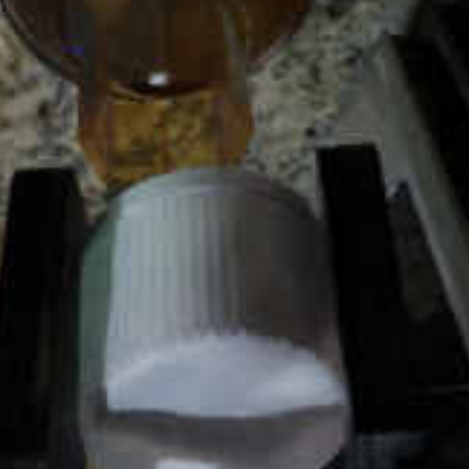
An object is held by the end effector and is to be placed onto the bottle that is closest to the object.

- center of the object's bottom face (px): (203, 255)
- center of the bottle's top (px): (167, 137)
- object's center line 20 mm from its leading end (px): (218, 394)
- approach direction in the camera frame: [-0.10, -0.53, 0.84]
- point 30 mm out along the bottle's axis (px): (180, 296)
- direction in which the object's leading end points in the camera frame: [-0.10, -0.57, 0.82]
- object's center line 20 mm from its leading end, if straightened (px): (218, 390)
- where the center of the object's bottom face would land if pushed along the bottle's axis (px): (189, 130)
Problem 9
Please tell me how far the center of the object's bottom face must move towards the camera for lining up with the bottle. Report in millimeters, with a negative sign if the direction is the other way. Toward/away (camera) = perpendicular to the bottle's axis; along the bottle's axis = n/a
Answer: -0.8
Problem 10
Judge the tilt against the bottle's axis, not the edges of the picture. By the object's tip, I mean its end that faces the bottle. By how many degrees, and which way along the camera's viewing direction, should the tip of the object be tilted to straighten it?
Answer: 2.3° away from the camera
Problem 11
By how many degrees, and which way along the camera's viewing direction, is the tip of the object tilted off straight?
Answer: 2.3° toward the camera
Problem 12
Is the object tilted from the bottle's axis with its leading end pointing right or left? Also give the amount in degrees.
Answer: 0.0°
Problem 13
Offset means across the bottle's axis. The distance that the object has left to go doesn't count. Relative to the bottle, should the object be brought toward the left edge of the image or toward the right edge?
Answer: It should be brought toward the left edge.
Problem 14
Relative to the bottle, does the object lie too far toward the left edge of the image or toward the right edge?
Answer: It lies too far toward the right edge.
